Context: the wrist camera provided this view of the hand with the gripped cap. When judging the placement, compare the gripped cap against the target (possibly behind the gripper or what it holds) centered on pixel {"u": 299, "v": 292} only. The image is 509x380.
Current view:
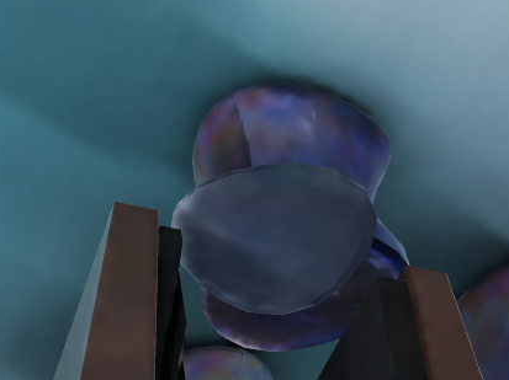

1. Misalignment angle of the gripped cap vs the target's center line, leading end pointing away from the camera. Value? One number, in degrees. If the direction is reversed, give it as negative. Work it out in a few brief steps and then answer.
If it were straight, the gripped cap would be seen about 50° from end-on
It's seen about 43° from end-on
Its back end leans 50 - 43 = 7° closer to the camera, so its leading end points farther from the camera
Final answer: +7

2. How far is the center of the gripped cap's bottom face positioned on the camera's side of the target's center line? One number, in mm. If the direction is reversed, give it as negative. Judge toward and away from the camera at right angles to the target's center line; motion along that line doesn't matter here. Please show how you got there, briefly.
Leading end at [273, 234], target at [299, 292]
Gap along the axis ≈ 2.0 mm
Pushed straight on, it lands at [271, 219]
Its miss has a component of 76.0 px closer to the camera
Scale that way ≈ 6.01 px/mm
Offset = 76.0 / 6.01 = 12.6 mm
Final answer: +12.6

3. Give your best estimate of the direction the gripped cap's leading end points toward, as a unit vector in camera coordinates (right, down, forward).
[-0.03, -0.63, 0.78]
